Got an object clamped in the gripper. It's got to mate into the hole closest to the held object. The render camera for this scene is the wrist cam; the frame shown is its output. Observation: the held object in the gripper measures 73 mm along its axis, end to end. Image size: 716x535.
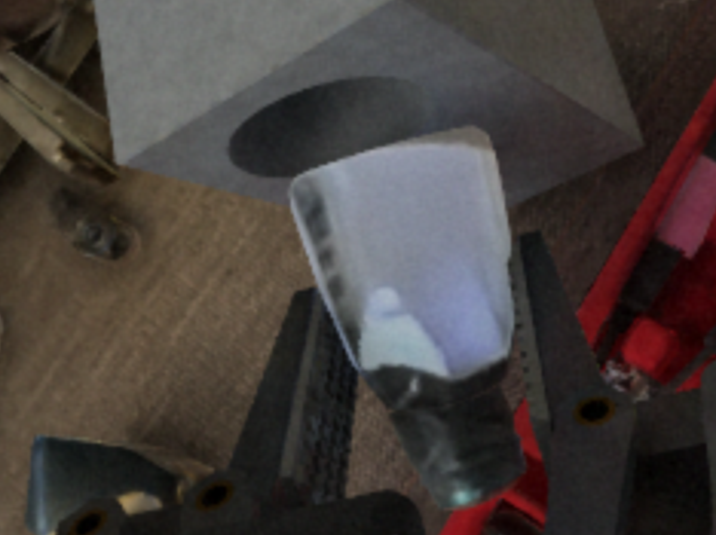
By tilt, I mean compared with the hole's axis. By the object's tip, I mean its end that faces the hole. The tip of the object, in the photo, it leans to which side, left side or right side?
left
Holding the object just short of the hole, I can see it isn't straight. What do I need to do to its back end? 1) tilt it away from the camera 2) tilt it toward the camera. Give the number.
2
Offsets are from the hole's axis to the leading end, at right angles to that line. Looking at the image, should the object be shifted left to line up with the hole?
Yes
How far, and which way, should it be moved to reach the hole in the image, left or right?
9.6 mm left
